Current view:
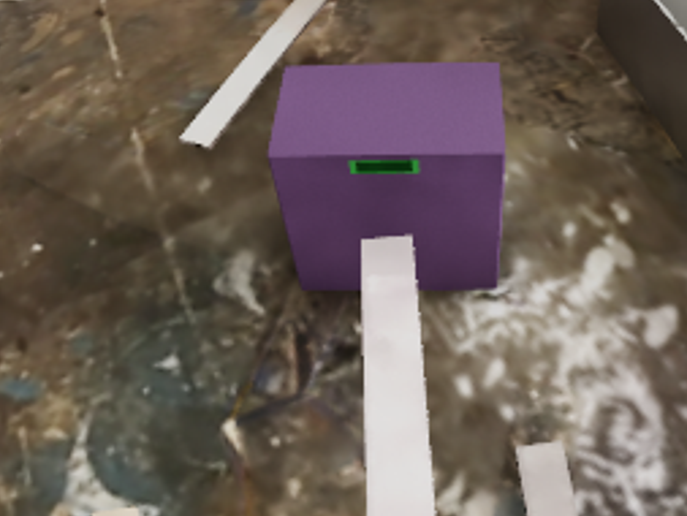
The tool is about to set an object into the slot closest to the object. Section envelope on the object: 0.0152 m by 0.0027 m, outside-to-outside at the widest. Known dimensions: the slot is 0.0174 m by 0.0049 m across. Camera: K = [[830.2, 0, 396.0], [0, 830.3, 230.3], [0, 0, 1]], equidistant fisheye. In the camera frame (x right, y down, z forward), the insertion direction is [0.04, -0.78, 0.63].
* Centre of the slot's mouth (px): (384, 166)
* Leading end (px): (386, 240)
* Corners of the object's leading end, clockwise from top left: (361, 239), (411, 235), (412, 241), (362, 246)
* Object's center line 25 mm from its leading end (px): (390, 302)
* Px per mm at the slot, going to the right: 3.2
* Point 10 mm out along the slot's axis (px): (382, 191)
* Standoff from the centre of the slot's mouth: 22 mm
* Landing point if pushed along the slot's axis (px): (390, 186)
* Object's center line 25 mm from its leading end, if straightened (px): (383, 310)
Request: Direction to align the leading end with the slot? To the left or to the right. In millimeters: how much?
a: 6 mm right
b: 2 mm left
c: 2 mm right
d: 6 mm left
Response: b
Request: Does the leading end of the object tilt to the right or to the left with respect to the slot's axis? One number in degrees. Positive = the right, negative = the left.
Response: -4
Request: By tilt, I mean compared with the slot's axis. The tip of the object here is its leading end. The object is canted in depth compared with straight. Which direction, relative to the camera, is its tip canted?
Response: Away from the camera
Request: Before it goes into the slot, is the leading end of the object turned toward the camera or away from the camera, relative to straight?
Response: away
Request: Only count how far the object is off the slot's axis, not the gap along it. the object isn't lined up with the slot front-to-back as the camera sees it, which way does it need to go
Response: forward, toward the camera
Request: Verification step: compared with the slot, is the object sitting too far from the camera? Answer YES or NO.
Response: YES
